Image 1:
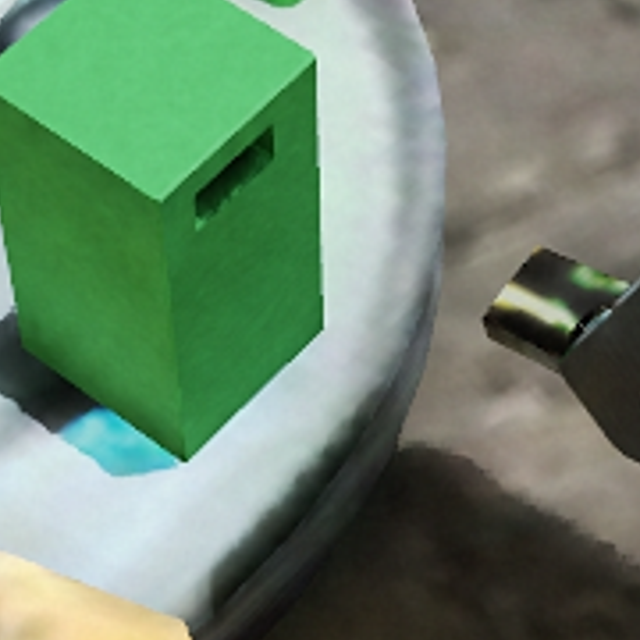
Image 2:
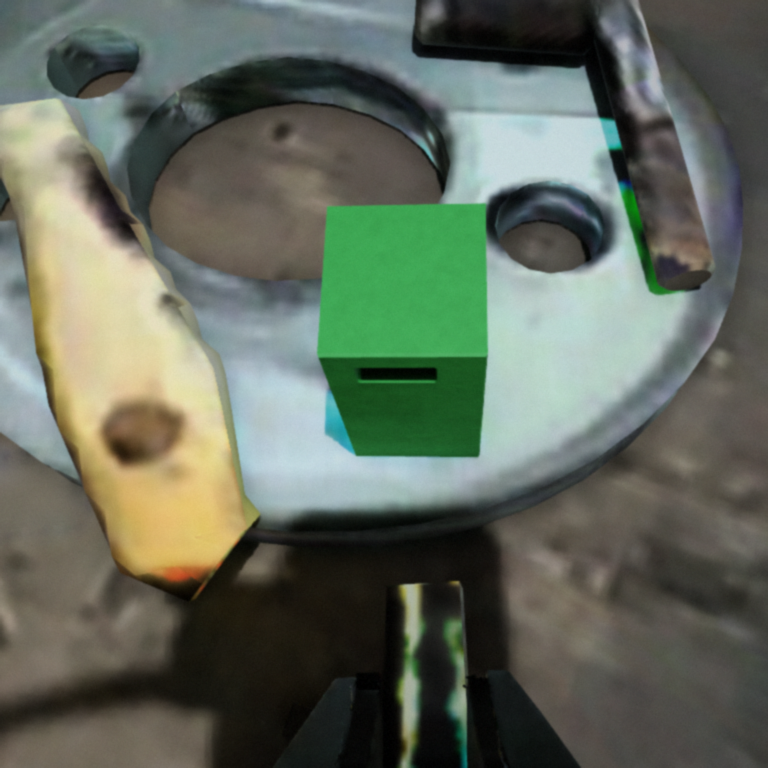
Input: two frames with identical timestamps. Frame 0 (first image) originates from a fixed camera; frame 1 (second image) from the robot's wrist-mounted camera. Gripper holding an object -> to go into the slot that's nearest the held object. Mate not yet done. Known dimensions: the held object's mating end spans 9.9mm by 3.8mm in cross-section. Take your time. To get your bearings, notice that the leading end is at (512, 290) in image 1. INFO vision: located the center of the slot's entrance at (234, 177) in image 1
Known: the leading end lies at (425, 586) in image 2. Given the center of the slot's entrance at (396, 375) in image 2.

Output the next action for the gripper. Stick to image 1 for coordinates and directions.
Tilt the object's tail end 6° down in the image and 7° farther from the camera, pivoting on its leading end. Roll it 8° clockwise, as seen from its tail end. Move the object 5 mm down in the image. Then guide it straight in.
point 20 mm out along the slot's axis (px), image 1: (392, 280)
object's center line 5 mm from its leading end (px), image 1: (556, 311)
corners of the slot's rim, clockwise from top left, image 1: (193, 196), (272, 122), (274, 159), (196, 232)
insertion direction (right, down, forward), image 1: [-0.73, -0.50, 0.47]
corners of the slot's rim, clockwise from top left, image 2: (353, 367), (436, 367), (437, 382), (357, 382)
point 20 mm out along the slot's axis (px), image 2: (392, 510)
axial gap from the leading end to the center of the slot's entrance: 31 mm
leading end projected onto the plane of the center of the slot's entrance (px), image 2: (428, 368)
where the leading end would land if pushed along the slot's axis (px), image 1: (264, 133)
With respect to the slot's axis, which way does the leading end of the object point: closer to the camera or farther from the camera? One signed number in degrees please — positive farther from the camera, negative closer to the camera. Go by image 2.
10
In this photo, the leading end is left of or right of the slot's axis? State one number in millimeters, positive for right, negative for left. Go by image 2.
5
